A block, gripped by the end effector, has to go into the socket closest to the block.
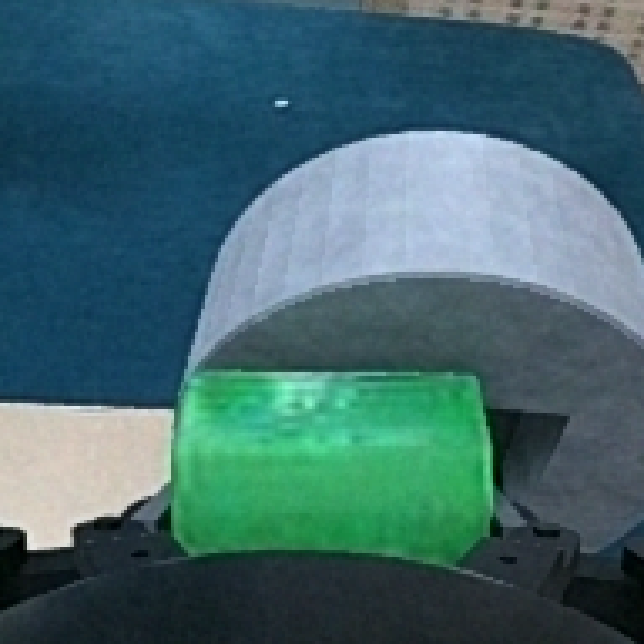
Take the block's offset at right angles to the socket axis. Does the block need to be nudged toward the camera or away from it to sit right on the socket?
Away from it
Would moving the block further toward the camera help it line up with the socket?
No
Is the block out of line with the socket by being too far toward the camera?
Yes
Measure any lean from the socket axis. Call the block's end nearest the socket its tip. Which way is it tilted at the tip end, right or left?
left
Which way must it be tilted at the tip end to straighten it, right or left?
right
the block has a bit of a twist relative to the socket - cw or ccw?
ccw
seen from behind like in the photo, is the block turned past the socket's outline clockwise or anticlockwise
anticlockwise
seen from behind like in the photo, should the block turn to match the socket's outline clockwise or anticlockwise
clockwise
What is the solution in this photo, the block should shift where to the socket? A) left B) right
B
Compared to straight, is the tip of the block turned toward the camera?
No
